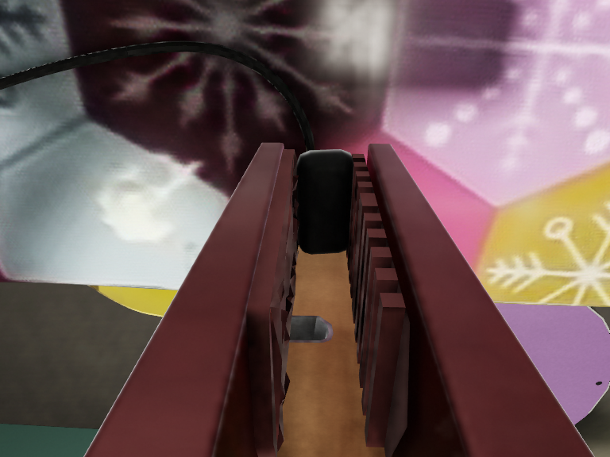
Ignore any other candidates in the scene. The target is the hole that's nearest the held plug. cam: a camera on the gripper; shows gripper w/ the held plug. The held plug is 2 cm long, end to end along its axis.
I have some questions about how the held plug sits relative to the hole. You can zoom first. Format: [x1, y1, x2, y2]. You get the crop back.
[150, 80, 480, 410]
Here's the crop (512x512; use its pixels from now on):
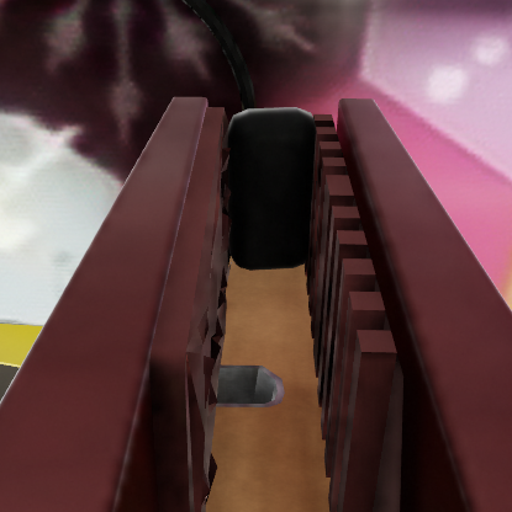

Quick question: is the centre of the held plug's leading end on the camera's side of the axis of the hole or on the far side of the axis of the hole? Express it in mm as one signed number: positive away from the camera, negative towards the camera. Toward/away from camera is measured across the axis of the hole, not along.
0.3

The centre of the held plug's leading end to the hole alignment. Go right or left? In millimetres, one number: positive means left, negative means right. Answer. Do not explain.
1.7

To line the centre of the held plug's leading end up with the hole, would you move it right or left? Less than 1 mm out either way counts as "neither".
left

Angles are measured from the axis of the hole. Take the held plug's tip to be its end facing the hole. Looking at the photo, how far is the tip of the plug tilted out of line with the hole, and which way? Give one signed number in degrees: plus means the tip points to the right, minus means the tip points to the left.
6°

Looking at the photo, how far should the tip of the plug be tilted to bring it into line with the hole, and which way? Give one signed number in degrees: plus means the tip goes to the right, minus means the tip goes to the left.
-6°

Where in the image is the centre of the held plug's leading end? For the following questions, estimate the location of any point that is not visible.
[269, 262]

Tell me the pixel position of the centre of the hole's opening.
[238, 385]

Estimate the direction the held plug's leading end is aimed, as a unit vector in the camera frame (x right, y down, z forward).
[0.00, 0.85, 0.52]

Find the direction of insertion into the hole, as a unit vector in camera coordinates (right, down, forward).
[-0.10, 0.85, 0.52]

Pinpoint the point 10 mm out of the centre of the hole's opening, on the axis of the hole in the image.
[246, 330]

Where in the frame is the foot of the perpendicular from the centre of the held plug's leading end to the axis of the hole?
[255, 262]

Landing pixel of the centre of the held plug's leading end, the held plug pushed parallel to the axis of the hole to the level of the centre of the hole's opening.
[250, 385]

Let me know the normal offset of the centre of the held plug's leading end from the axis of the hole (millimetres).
1.7 mm
